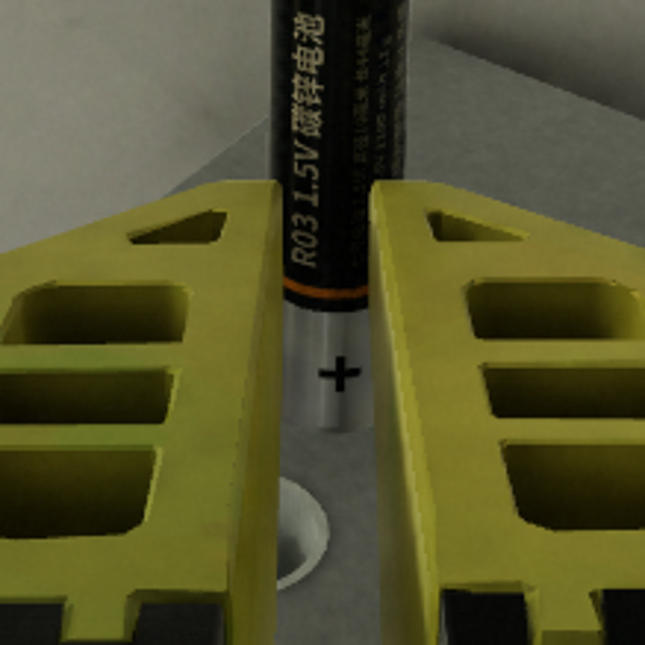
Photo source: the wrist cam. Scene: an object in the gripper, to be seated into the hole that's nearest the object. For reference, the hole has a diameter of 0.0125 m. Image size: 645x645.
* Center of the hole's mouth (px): (240, 531)
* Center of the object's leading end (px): (330, 408)
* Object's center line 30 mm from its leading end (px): (338, 70)
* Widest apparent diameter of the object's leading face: 128 px
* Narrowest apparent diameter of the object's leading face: 80 px
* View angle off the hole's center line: 46.7°
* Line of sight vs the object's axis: 52.7°
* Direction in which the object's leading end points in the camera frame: [-0.02, 0.92, 0.40]
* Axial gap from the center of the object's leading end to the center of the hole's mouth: 15.7 mm
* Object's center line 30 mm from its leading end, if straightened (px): (334, 83)
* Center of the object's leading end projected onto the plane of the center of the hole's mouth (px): (327, 561)
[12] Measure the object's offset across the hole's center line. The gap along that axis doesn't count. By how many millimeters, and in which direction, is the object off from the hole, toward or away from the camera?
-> 3.3 mm toward the camera
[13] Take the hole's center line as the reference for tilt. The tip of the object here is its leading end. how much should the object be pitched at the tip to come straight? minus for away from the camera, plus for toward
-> -3.3°
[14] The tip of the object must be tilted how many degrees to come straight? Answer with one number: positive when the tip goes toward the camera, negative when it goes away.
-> -3.3°
